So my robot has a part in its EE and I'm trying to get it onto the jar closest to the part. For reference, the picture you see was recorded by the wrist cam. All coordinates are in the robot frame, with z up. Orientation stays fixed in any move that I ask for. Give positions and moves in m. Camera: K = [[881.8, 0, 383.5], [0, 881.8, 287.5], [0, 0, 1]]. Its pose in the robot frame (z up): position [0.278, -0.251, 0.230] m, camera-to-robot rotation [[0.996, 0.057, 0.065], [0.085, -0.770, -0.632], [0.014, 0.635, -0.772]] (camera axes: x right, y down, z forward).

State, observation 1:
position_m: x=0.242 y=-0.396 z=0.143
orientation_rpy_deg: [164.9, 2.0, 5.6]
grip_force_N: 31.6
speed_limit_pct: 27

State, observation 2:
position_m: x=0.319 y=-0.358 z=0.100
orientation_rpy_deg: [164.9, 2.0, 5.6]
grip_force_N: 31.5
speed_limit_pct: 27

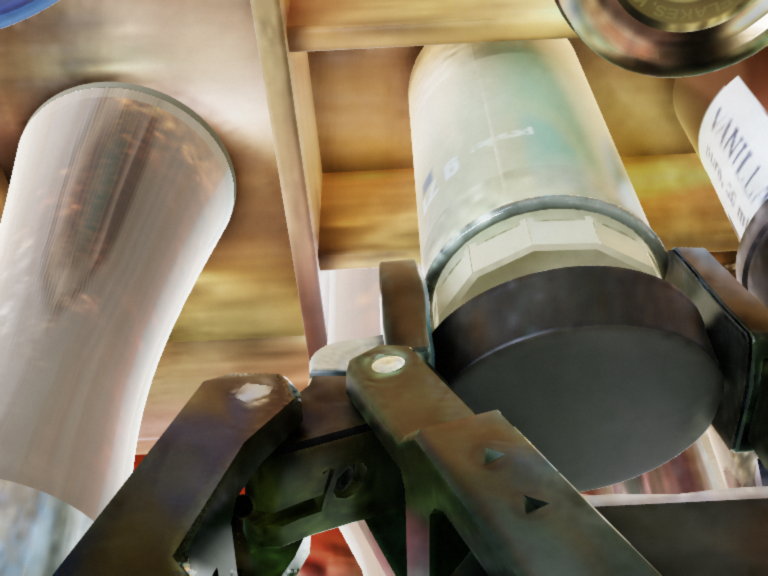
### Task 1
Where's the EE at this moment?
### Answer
x=0.319 y=-0.358 z=0.100
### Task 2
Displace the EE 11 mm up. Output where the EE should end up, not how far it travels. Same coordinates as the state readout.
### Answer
x=0.319 y=-0.358 z=0.111
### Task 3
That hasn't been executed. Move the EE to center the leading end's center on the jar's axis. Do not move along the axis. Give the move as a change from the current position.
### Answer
x=0.001 y=-0.002 z=0.000
